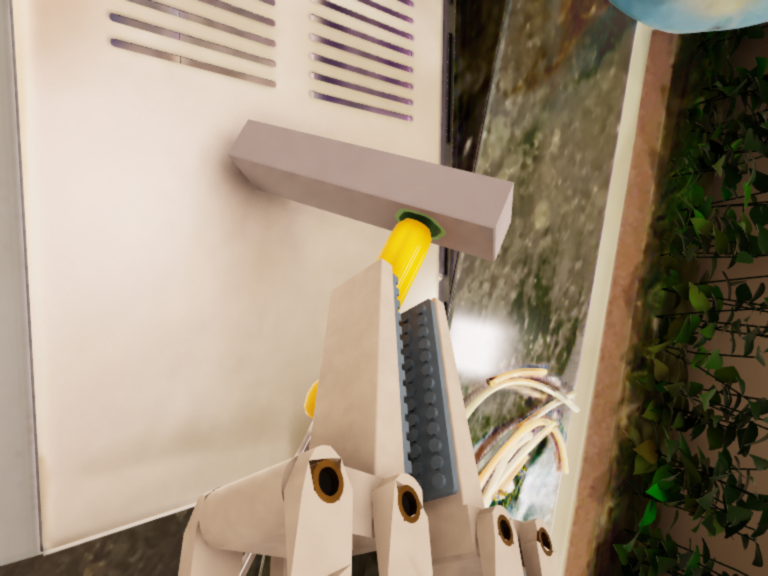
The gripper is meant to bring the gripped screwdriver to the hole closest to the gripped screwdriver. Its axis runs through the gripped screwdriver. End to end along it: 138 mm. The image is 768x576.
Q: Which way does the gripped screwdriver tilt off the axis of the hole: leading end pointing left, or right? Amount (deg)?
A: 2° right
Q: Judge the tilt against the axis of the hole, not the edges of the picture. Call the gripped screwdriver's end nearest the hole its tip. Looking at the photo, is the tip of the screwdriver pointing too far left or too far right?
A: It's pointing too far right.
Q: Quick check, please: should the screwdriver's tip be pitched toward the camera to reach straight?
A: No
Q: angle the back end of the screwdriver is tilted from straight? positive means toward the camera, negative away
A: -3°
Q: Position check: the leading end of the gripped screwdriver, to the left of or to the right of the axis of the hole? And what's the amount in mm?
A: 0.6 mm left
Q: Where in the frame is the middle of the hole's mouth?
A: [419, 224]
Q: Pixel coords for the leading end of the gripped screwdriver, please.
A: [417, 224]
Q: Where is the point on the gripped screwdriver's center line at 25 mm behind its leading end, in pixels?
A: [382, 294]
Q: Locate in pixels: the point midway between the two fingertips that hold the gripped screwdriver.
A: [389, 306]
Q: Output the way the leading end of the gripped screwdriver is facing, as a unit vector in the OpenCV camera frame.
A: [0.45, -0.87, 0.19]
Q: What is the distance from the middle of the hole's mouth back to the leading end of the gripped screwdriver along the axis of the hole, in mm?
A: 0.4
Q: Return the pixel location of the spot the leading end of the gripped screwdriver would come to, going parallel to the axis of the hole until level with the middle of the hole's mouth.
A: [418, 223]
